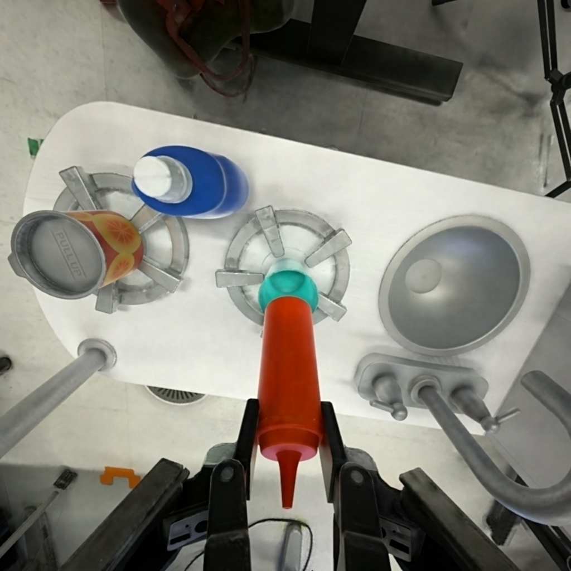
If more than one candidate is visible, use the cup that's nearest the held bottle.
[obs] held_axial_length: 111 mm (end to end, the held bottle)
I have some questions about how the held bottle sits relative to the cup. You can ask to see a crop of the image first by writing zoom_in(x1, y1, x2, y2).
zoom_in(190, 220, 520, 550)
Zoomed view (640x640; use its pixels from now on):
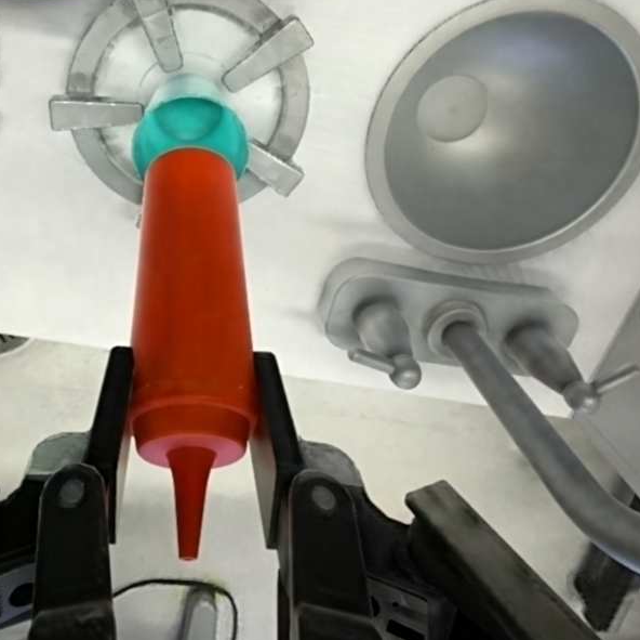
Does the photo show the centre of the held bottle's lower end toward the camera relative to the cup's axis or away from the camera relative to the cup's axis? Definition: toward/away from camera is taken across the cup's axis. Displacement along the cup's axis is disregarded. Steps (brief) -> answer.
Leading end at [190, 179], cup at [190, 151]
Gap along the axis ≈ 12.5 mm
Pushed straight in, it lands at [189, 167]
Its miss has a component of 15.2 px away from the camera
Scale that way ≈ 2.3 px/mm
Offset = 15.2 / 2.3 = 6.6 mm
Final answer: Away
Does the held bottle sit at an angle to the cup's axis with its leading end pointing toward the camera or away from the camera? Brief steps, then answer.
If it were straight, the held bottle would be seen about 24° from end-on
It's seen about 46° from end-on
Its back end leans 46 - 24 = 22° away from the camera, so its leading end points toward the camera
Final answer: Toward
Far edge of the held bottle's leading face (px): [192, 209]
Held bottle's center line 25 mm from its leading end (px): [190, 232]
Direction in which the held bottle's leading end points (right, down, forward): [0.00, -0.64, 0.76]
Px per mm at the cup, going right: 2.5
